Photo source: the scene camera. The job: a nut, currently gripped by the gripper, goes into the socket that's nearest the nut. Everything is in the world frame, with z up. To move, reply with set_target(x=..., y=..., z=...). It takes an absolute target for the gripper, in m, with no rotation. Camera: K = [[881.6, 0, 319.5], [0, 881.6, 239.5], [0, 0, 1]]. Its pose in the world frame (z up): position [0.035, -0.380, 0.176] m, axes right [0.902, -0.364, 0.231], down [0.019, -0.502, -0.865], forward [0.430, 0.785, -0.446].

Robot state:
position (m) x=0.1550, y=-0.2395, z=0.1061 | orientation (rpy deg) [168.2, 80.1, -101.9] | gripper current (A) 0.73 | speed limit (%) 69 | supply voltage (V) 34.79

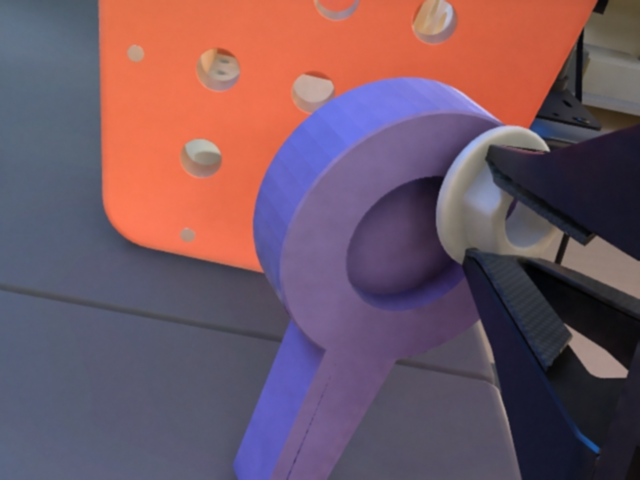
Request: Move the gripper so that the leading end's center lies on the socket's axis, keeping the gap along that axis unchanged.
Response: set_target(x=0.1447, y=-0.2395, z=0.0890)

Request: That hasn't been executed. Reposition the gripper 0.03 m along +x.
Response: set_target(x=0.1850, y=-0.2395, z=0.1061)
